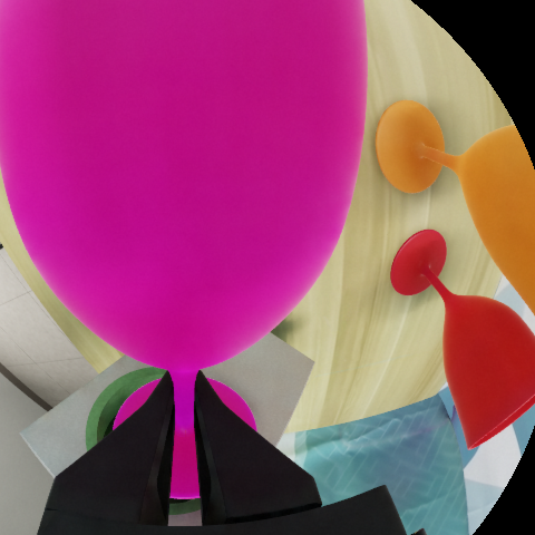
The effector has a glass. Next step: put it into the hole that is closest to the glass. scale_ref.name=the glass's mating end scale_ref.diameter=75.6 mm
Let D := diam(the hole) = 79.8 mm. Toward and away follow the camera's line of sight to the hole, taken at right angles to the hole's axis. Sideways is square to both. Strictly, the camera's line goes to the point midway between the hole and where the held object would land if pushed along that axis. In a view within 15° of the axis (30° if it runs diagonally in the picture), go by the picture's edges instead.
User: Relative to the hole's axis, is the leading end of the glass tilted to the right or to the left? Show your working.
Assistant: Leading end at (184, 430)
50 mm back along its center line: (183, 371)
If it were straight, that would be at (211, 386)
The difference has a component of 32.0 px to the left
At about 2.68 px/mm, that's 32.0 / 2.68 = 11.9 mm
Its tail end leans asin(11.9 / 50) = 14° that way, so its leading end points to the right
Answer: Right
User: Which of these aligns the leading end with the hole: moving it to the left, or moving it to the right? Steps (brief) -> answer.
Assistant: Leading end at (184, 430), hole at (169, 434)
Gap along the axis ≈ 10.6 mm
Pushed straight in, it lands at (180, 436)
Its miss has a component of 11.4 px to the right
Scale that way ≈ 1.79 px/mm
Offset = 11.4 / 1.79 = 6.4 mm
Answer: Left
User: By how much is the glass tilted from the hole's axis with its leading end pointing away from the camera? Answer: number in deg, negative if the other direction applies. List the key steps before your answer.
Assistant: Leading end at (184, 430)
50 mm back along its center line: (183, 371)
If it were straight, that would be at (211, 386)
The difference has a component of 3.4 px further from the camera
At about 2.22 px/mm, that's 3.4 / 2.22 = 1.5 mm
Its tail end leans asin(1.5 / 50) = 2° that way, so its leading end points nearer to the camera
Answer: -2
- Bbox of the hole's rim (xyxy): [96, 374, 237, 502]
